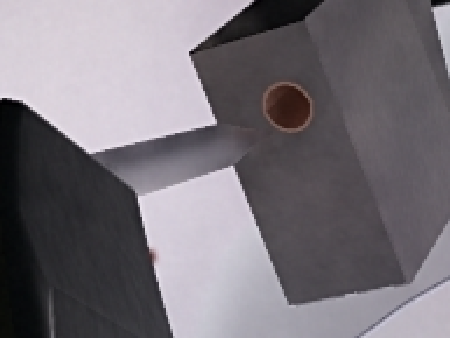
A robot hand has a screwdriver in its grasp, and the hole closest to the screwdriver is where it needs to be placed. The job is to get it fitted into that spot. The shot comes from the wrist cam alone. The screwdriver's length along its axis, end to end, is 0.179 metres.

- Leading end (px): [251, 137]
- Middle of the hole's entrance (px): [287, 107]
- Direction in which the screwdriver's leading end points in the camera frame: [0.39, 0.01, 0.92]
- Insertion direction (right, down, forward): [0.46, -0.26, 0.85]
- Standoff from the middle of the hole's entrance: 6.1 mm
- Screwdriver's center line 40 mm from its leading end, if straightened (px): [108, 280]
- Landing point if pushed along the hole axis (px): [268, 119]

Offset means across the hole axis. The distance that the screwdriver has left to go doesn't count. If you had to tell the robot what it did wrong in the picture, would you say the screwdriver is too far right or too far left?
I'd say it's too far left.

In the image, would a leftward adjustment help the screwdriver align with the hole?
No

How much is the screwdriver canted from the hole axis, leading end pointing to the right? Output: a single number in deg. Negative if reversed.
-3

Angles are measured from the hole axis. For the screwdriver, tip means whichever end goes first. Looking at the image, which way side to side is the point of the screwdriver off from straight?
Left

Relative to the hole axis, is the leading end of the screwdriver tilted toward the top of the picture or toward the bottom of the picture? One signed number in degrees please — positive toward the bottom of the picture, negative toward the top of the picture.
17

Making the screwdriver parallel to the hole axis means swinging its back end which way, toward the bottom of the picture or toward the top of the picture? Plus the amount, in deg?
Down, 17°

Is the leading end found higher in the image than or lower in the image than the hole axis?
Lower

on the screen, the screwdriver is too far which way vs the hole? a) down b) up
a
